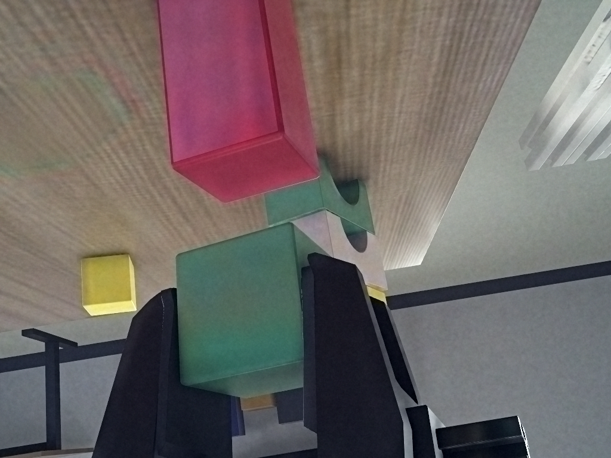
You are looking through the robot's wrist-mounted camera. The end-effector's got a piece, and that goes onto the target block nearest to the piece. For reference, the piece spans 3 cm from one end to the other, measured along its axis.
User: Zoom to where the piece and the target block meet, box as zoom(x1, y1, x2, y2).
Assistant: zoom(40, 78, 420, 458)
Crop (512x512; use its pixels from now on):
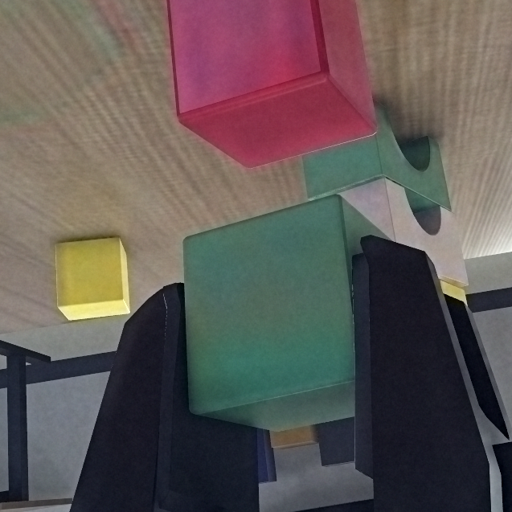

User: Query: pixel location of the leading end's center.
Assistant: (296, 240)

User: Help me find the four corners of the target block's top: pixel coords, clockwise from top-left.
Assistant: (174, 123), (328, 76), (380, 135), (247, 171)

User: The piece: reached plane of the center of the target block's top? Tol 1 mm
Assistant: no

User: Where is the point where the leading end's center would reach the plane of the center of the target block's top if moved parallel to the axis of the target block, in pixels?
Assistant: (281, 129)

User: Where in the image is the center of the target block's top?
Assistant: (283, 129)

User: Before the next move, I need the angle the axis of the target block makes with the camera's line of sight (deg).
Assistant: 66°

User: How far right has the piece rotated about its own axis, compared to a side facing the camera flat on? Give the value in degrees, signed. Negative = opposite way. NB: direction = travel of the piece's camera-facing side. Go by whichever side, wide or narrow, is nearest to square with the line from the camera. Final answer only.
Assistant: -24

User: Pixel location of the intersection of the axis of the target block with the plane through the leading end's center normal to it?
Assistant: (298, 240)

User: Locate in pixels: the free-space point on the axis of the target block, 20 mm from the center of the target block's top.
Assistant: (297, 231)

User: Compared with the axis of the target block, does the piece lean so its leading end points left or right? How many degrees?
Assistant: right, 2°

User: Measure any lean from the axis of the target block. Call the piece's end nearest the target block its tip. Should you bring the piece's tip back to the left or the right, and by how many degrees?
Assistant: The left, 2°

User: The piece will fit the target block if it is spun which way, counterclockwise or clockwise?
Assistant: clockwise

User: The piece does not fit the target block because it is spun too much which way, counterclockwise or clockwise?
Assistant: counterclockwise

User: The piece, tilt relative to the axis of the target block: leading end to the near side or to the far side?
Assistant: far side

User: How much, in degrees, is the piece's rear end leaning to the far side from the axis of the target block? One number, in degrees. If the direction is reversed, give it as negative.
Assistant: -5

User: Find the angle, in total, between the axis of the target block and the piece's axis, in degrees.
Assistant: 6°
